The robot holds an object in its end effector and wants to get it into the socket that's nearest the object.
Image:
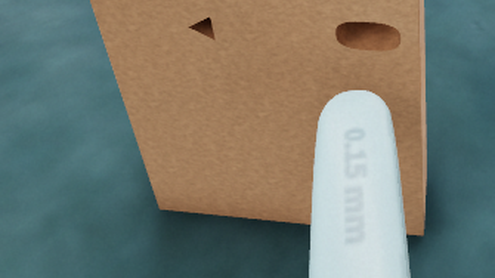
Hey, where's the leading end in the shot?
[355, 92]
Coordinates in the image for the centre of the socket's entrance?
[368, 36]
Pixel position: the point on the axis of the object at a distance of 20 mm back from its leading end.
[355, 186]
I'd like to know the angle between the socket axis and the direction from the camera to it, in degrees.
42.9
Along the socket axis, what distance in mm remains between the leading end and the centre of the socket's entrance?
16.2 mm
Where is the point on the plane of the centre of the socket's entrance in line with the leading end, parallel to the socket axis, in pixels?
[366, 38]
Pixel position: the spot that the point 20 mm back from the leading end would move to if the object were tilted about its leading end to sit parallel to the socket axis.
[335, 184]
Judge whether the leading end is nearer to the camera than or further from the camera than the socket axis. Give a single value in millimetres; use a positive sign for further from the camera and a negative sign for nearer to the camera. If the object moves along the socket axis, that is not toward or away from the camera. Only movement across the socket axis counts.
0.7
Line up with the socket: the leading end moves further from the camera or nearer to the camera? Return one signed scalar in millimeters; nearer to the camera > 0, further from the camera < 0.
0.7
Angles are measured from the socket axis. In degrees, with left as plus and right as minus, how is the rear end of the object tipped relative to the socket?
-10.0°
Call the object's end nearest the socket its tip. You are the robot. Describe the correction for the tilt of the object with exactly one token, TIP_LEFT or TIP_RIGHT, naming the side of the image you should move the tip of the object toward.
TIP_RIGHT
